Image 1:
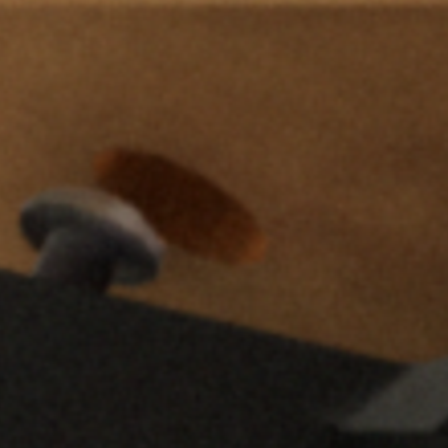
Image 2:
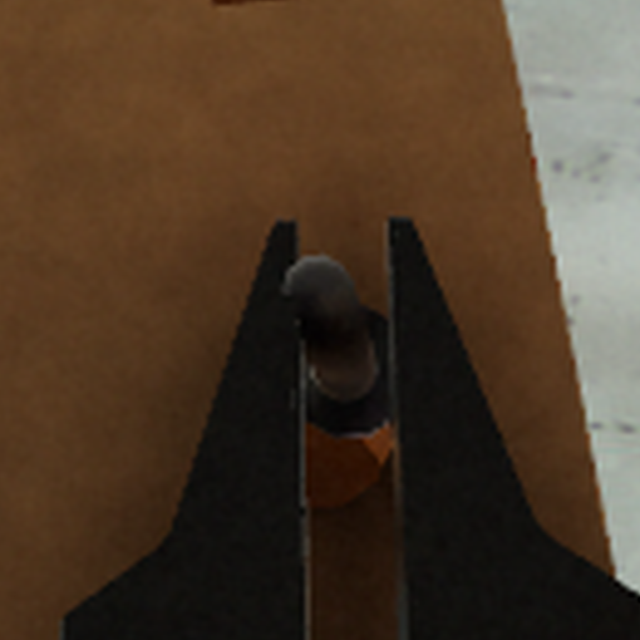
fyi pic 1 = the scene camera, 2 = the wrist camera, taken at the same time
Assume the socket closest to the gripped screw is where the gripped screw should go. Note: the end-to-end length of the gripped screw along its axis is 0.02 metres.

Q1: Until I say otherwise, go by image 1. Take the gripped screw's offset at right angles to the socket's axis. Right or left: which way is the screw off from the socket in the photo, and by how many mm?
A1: Left, 3.3 mm
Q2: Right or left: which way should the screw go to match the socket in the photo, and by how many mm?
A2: Right, 3.3 mm
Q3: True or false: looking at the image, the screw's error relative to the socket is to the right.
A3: False
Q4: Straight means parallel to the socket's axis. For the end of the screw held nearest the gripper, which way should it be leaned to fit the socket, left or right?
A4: left
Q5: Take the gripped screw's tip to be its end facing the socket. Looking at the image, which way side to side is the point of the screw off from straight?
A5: Left
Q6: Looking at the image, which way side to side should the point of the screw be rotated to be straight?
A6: Right
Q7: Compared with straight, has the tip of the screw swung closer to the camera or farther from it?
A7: farther
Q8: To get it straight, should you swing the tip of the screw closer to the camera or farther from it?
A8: closer
